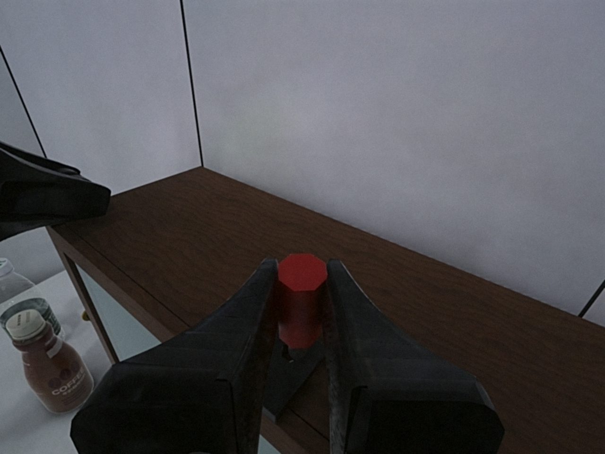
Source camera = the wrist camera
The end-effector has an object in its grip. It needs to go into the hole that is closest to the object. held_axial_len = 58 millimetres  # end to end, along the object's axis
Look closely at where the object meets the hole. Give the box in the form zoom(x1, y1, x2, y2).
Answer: zoom(220, 290, 340, 410)
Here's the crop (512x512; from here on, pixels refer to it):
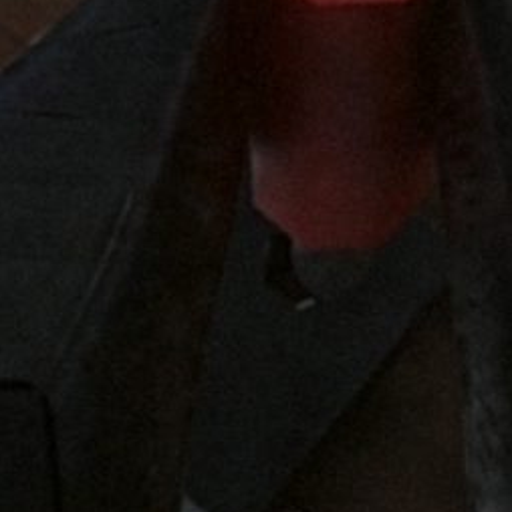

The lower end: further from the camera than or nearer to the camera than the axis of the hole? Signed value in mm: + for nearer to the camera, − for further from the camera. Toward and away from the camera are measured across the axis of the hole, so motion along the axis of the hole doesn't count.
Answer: 4.7

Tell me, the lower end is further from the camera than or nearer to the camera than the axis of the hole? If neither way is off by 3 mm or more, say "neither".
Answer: nearer

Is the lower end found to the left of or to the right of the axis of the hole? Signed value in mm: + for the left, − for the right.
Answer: -2.6

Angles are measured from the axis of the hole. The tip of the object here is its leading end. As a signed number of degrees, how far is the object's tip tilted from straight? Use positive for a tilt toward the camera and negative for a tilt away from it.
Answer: -8.4°

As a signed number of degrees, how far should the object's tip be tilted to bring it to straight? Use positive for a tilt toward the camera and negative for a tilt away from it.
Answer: +8.4°
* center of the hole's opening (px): [306, 263]
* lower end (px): [330, 281]
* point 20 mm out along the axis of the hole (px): [310, 140]
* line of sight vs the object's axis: 26.5°
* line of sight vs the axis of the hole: 35.5°
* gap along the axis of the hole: 3.7 mm
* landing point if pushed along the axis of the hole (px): [329, 302]
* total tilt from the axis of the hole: 8.4°
